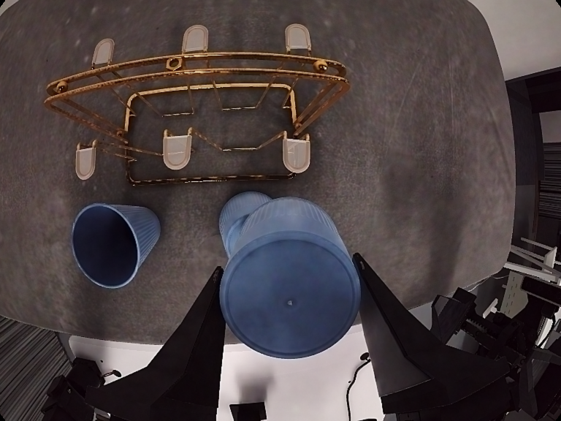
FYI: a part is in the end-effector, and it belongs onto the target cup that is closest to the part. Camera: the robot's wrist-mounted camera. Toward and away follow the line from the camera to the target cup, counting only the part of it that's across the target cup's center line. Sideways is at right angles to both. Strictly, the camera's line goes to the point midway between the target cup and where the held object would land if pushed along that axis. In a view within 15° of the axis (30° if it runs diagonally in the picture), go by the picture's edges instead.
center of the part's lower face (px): [288, 248]
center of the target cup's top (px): [257, 244]
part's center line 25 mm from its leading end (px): [289, 255]
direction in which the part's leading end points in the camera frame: [0.03, -0.04, 1.00]
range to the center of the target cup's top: 20.8 cm
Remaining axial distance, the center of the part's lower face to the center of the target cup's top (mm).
Unclear at this size: probably 4 to 26 mm. A closer look would help.
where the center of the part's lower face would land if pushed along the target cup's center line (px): [285, 243]
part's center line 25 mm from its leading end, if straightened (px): [295, 258]
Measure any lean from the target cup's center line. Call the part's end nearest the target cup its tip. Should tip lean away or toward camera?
toward
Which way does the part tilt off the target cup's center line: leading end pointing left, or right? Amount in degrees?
8° right
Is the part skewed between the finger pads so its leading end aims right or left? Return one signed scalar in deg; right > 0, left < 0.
+1
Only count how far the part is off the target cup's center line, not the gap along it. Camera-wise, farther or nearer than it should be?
Farther
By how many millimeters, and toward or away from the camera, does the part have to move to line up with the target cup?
11 mm toward the camera.
